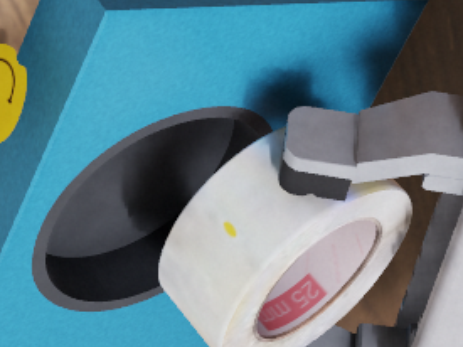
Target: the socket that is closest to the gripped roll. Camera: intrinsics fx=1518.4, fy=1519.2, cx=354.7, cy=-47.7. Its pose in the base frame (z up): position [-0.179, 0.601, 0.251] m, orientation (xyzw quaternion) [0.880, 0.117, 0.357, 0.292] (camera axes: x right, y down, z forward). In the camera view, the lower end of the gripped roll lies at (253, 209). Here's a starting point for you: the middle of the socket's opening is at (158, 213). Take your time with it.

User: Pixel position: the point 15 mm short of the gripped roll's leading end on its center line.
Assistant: (286, 247)

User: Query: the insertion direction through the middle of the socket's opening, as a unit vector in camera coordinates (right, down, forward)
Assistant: [-0.56, -0.60, 0.58]

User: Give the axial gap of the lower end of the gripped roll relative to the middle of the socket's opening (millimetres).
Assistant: 11

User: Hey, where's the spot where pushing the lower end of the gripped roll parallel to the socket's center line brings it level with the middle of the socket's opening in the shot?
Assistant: (232, 181)

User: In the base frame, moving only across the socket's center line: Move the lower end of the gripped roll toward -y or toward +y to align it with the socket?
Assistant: -y

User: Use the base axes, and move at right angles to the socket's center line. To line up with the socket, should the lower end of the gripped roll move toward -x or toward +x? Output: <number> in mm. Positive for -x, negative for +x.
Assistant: 22

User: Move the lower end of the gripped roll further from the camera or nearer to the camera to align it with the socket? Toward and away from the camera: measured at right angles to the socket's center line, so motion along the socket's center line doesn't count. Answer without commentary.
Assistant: nearer

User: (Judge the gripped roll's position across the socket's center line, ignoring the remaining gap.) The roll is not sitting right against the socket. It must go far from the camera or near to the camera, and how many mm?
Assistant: Near to the camera, by 10 mm.

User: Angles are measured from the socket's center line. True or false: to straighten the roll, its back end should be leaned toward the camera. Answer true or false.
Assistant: true

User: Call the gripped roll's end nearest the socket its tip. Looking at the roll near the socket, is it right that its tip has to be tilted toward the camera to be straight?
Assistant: No

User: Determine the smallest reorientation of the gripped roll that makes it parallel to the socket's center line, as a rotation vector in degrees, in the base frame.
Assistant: [-1, -7, 0]

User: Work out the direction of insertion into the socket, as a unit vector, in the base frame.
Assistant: [0.00, 0.00, -1.00]
